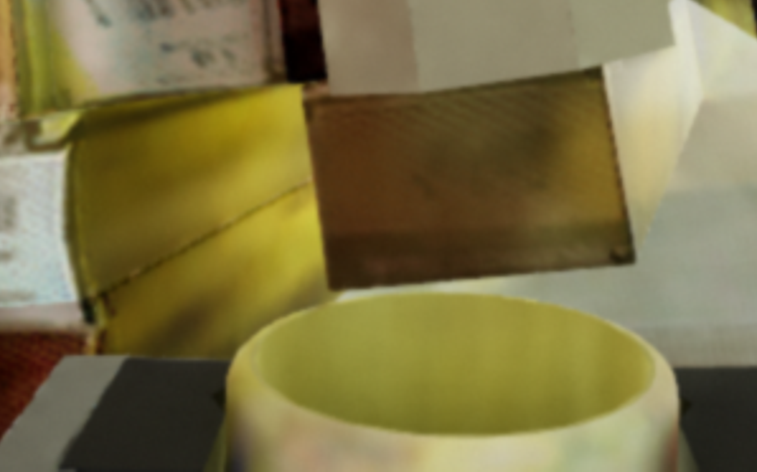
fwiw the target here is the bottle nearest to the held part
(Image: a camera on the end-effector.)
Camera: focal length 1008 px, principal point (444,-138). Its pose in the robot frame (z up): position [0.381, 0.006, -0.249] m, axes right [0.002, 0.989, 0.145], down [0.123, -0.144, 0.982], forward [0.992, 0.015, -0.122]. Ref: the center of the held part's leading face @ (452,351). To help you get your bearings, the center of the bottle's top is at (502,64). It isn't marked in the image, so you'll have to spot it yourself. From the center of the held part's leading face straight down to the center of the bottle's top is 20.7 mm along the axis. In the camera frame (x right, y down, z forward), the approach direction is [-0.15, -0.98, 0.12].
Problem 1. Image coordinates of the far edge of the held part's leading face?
(451,287)
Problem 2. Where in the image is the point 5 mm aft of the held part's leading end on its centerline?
(450,420)
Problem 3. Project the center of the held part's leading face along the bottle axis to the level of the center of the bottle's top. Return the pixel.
(414,79)
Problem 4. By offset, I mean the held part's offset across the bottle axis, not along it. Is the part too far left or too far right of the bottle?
left
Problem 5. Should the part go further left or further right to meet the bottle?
right
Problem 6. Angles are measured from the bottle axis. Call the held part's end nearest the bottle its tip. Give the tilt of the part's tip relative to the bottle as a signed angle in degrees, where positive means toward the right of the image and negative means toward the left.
+10°
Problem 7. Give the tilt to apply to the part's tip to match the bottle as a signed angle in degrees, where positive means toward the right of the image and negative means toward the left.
-10°
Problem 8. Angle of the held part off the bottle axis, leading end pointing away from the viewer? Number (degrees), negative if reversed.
0
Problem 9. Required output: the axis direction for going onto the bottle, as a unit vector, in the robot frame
[0.00, 0.00, -1.00]
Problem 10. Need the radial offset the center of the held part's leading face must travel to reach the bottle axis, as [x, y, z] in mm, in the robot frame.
[1.5, 7.2, 0.0]
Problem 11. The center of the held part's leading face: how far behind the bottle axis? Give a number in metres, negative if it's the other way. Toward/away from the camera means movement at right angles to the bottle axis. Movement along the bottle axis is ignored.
-0.0015
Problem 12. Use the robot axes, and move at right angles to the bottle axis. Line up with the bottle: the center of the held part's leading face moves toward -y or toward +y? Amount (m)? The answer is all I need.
+y, 0.0072 m
